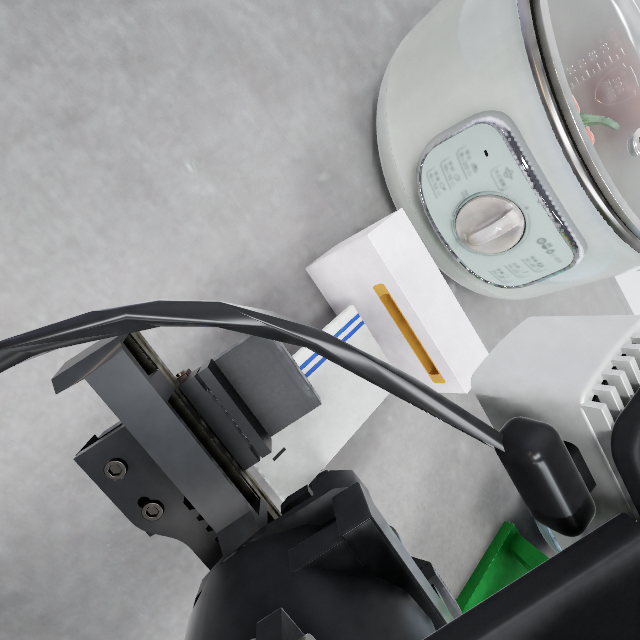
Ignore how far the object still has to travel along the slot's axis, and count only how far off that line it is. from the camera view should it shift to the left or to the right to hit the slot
to the right

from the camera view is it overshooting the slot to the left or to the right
to the left

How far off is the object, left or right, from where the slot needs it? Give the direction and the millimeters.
11 mm left

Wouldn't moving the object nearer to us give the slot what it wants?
Yes

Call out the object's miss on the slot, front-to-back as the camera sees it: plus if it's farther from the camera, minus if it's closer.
+4 mm

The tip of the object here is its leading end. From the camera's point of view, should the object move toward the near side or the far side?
Toward the near side.

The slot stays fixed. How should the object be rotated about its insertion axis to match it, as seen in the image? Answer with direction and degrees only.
counterclockwise 2 degrees
